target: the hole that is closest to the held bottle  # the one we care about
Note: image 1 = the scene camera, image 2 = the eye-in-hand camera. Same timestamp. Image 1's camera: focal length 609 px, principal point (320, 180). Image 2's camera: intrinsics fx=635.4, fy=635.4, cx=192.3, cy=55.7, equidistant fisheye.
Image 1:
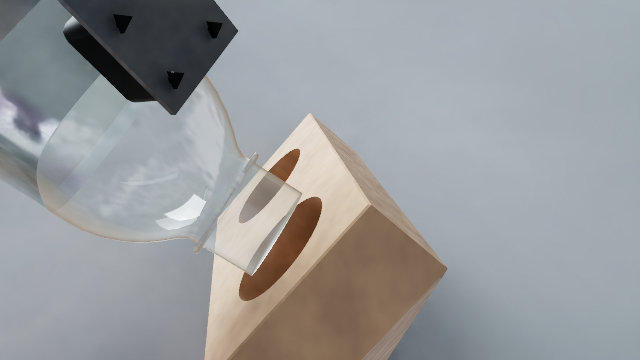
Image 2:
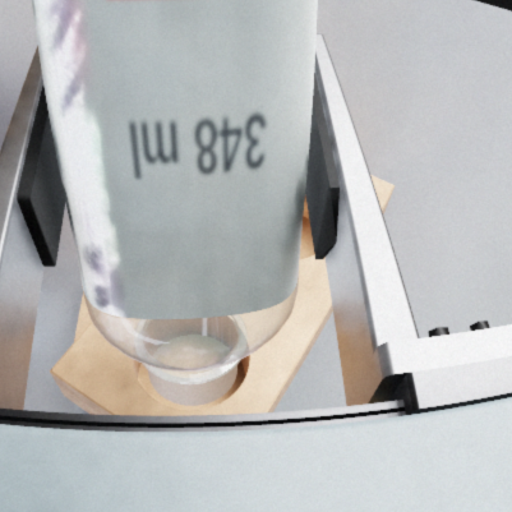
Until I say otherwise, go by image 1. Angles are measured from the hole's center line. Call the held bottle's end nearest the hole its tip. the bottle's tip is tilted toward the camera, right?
yes
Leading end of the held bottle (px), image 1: (277, 233)
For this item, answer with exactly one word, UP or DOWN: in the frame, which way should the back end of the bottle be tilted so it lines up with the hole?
UP
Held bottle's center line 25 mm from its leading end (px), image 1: (214, 195)
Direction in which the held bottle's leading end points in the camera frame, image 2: [0.03, 0.88, 0.47]
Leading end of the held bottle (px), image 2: (192, 369)
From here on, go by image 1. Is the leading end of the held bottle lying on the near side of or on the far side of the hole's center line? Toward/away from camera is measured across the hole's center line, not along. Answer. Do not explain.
Near side
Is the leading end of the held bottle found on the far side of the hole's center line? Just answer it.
No
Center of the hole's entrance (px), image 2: (191, 355)
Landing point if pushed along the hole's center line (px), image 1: (289, 243)
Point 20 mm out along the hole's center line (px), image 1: (235, 213)
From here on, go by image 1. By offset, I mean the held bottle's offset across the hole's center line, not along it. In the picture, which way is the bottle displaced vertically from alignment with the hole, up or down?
Up
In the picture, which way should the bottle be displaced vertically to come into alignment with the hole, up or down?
Down
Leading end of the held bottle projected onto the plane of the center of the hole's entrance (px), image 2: (192, 373)
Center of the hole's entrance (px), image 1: (279, 247)
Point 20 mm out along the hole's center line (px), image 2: (190, 336)
